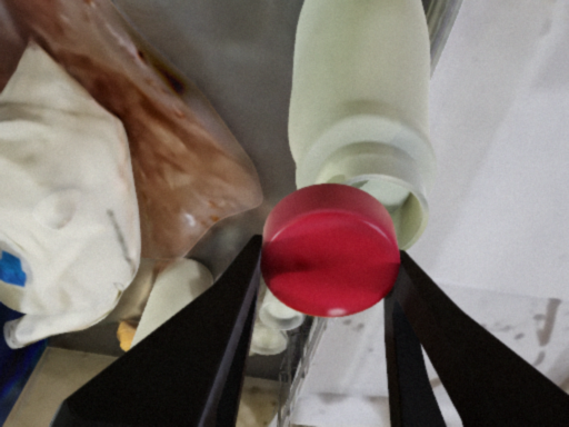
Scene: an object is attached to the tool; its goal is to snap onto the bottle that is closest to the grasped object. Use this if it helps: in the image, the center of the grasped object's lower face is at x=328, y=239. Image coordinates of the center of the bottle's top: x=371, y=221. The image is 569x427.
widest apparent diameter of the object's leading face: 131 px
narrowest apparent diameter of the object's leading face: 105 px
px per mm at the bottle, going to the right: 3.5
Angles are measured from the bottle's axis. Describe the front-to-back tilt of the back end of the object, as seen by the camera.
Leaning toward the camera
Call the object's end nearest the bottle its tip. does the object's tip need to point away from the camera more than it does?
no
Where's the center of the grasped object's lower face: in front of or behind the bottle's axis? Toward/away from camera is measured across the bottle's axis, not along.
behind
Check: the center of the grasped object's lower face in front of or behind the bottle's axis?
behind
